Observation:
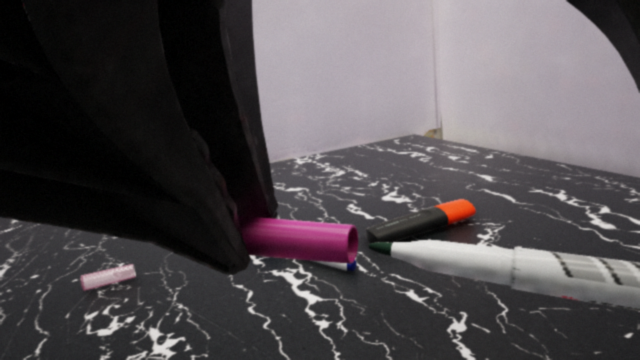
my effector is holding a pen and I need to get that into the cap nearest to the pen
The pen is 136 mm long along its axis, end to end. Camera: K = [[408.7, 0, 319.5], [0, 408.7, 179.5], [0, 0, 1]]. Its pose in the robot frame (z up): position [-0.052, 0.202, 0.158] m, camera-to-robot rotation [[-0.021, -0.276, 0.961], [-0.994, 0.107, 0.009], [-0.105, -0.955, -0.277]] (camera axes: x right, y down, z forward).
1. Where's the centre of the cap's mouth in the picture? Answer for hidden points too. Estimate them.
(352, 244)
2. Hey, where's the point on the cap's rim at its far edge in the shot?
(357, 244)
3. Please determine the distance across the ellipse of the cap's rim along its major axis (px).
33 px
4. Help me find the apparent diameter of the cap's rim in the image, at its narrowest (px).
10 px
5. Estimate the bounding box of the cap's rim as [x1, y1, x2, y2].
[347, 227, 357, 260]
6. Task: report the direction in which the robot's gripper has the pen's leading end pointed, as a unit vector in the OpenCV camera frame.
[-0.90, -0.07, 0.44]
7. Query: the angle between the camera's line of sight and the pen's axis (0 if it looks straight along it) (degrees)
71.8°
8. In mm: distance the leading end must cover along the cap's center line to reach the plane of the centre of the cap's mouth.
4.6 mm
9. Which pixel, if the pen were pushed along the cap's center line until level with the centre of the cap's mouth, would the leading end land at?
(352, 244)
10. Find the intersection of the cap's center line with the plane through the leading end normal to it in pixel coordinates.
(368, 245)
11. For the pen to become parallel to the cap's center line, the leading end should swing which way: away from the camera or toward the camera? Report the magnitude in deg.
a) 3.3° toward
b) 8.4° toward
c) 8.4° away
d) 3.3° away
a
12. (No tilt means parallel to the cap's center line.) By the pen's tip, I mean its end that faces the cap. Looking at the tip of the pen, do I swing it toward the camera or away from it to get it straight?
Toward
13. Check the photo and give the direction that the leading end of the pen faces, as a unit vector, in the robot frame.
[0.46, 0.89, 0.04]
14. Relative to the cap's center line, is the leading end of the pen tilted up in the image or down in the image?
up
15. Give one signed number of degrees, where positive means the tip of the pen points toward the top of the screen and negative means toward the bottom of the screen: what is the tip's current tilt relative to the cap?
3.6
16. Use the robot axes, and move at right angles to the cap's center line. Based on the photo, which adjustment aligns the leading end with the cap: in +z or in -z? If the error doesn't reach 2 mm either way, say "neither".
neither
